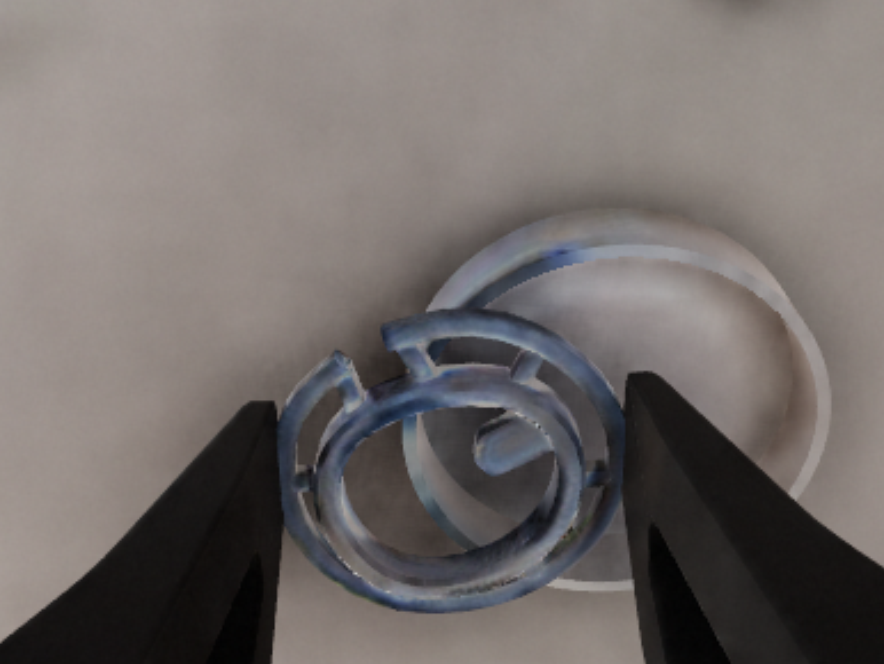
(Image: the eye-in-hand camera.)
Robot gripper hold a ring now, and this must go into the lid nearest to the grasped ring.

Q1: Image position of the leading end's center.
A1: (444, 460)
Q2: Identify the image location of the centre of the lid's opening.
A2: (616, 431)
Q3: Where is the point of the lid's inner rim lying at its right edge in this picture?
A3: (818, 405)
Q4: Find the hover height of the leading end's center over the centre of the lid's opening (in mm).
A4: 3
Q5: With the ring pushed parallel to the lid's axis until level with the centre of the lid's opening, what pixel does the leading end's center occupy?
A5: (443, 441)
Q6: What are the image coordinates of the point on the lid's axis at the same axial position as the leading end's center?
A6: (621, 450)
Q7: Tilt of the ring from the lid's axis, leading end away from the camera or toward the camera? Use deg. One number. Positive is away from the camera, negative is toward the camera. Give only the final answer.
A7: 0.7
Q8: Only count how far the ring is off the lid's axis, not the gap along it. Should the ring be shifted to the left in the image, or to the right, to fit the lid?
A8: It should be shifted to the right.
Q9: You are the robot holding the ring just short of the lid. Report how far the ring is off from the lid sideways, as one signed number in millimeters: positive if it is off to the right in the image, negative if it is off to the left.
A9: -19 mm
